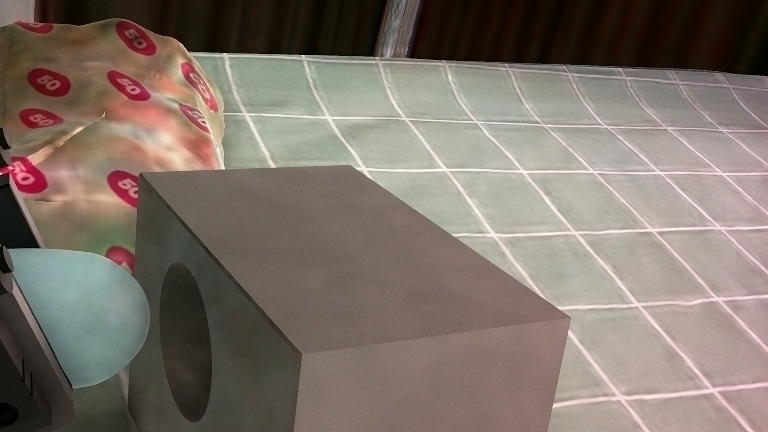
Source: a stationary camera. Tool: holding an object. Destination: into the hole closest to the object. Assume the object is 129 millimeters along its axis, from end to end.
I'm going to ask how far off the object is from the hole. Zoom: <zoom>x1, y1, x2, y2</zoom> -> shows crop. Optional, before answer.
<zoom>0, 62, 370, 432</zoom>
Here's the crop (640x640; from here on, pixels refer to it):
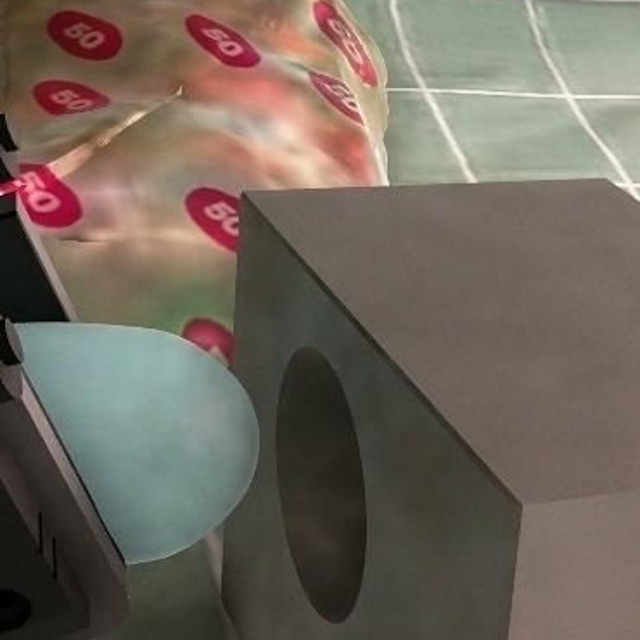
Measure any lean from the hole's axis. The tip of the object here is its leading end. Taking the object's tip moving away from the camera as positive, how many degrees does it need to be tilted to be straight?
7°
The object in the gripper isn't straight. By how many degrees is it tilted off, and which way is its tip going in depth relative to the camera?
7°, tip toward the camera
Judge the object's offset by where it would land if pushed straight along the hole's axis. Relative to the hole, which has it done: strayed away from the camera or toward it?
away
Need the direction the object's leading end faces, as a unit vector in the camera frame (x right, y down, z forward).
[0.93, 0.02, 0.38]
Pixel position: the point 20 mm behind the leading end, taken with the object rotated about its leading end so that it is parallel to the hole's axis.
(101, 458)
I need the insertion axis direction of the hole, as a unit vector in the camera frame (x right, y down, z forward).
[0.87, -0.06, 0.49]
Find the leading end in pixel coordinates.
(258, 441)
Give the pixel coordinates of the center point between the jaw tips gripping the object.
(26, 497)
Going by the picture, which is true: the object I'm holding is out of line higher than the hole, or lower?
higher
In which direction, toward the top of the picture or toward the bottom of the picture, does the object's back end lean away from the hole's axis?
Up
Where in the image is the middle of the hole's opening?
(318, 484)
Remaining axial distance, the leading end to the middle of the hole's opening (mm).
6.3 mm
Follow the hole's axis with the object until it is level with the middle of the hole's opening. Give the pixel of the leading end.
(304, 436)
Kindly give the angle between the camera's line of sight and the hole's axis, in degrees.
72°
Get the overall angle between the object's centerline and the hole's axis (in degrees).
8°
